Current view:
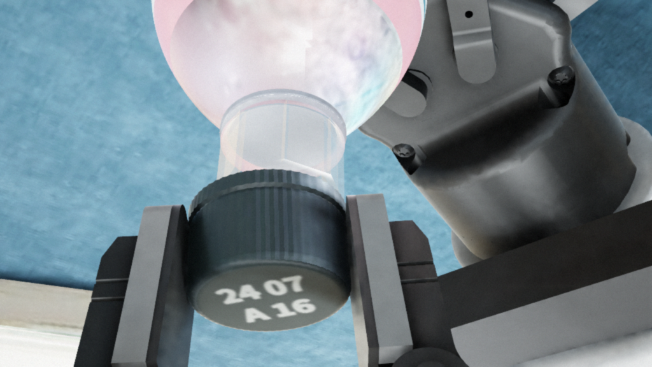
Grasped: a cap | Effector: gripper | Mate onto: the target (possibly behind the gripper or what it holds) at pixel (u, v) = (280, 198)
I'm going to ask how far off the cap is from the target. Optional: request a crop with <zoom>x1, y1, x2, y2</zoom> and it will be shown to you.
<zoom>140, 87, 420, 367</zoom>
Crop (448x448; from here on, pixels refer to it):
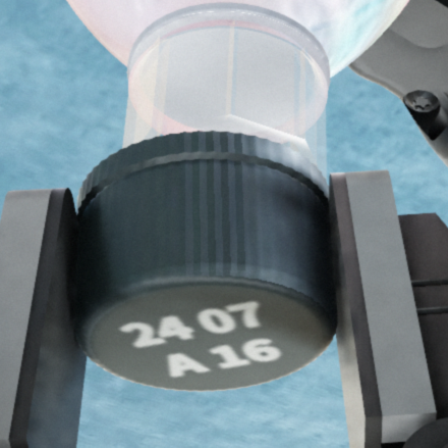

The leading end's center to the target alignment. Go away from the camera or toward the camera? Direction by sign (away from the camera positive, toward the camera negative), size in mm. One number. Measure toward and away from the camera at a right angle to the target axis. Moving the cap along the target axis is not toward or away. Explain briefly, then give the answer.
Leading end at (205, 204), target at (224, 178)
Gap along the axis ≈ 4.1 mm
Pushed straight on, it lands at (206, 176)
Its miss has a component of 0.8 px toward the camera
Scale that way ≈ 4.6 px/mm
Offset = 0.8 / 4.6 = 0.2 mm
Final answer: 0.2

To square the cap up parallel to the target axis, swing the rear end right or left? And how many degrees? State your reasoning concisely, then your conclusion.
Leading end at (205, 204)
10 mm back along its center line: (206, 275)
If it were straight, that would be at (201, 274)
The difference has a component of 5.3 px right
At about 8.47 px/mm, that's 5.3 / 8.47 = 0.6 mm
Its rear end leans asin(0.6 / 10) = 3° that way, so its leading end points left
Final answer: left, 3°

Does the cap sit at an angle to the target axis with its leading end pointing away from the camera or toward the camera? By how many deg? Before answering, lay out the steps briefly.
Leading end at (205, 204)
10 mm back along its center line: (206, 275)
If it were straight, that would be at (201, 274)
The difference has a component of 0.9 px away from the camera
At about 4.33 px/mm, that's 0.9 / 4.33 = 0.2 mm
Its rear end leans asin(0.2 / 10) = 1° that way, so its leading end points toward the camera
Final answer: toward, 1°

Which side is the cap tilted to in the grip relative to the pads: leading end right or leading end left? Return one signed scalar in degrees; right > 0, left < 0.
0
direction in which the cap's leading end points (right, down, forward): [-0.06, -0.82, 0.57]
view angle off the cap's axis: 57°
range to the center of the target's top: 15.1 cm
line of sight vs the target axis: 55°
